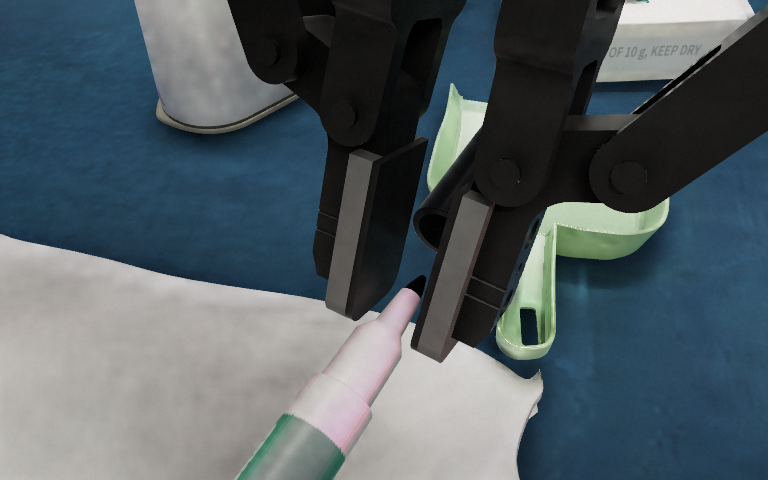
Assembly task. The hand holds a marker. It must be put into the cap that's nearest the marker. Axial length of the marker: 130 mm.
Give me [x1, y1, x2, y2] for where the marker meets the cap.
[310, 150, 560, 400]
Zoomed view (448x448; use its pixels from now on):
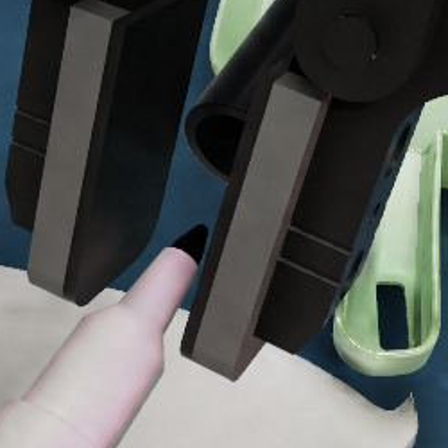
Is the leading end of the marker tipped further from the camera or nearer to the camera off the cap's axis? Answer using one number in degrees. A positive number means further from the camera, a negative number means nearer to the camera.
1.0
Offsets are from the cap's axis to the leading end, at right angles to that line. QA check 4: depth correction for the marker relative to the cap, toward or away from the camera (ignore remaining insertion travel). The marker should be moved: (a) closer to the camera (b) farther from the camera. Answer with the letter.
a
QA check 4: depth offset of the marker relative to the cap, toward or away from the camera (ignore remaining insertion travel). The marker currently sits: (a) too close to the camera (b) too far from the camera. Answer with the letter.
b
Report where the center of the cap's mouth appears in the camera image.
(238, 151)
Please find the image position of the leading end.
(203, 228)
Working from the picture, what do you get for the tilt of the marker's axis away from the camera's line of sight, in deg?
57.8
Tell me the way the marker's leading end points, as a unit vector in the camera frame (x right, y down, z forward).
[0.51, -0.67, 0.54]
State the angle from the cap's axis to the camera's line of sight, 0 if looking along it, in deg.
54.7
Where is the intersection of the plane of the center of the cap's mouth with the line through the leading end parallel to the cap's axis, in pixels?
(234, 180)
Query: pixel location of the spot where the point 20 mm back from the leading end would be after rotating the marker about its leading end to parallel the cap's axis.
(123, 349)
